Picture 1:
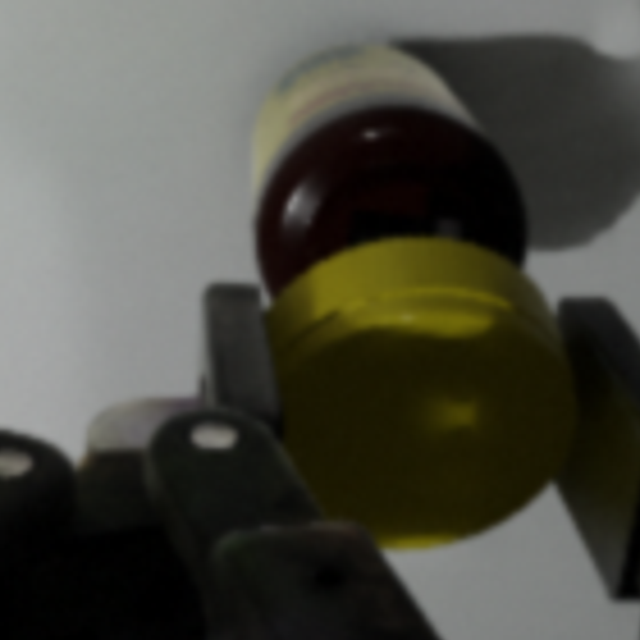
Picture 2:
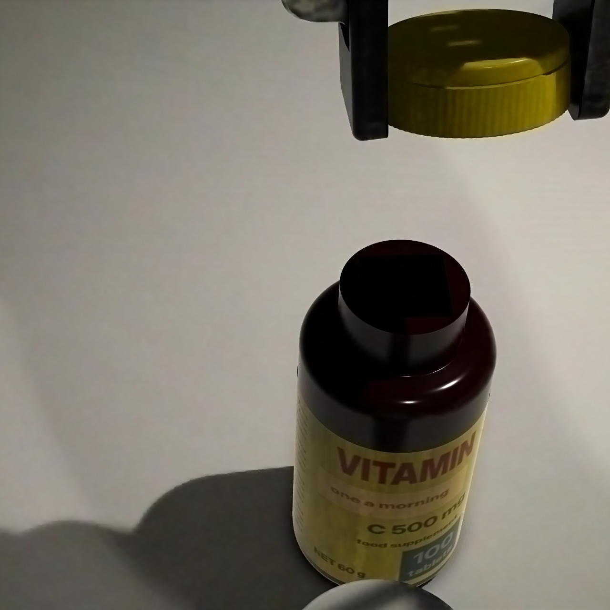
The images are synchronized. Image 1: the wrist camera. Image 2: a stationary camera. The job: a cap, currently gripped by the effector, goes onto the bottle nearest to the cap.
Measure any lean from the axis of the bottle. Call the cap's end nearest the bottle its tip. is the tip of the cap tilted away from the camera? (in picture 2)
no
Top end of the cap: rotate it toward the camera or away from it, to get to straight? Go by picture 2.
Toward
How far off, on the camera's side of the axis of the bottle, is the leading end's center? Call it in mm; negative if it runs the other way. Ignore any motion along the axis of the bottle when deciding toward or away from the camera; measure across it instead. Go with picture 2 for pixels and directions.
4
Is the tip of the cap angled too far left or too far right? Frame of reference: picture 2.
Too far right
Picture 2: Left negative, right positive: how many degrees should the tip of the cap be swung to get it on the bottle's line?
-9°
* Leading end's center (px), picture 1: (403, 365)
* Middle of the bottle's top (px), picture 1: (405, 275)
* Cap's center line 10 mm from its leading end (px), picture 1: (413, 419)
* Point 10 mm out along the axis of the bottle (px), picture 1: (411, 293)
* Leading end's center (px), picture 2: (471, 103)
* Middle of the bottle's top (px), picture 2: (405, 285)
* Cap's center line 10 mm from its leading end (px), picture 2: (470, 56)
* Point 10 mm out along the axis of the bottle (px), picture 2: (408, 256)
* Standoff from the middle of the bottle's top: 61 mm
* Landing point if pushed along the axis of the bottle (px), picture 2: (439, 303)
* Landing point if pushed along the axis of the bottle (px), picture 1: (365, 235)
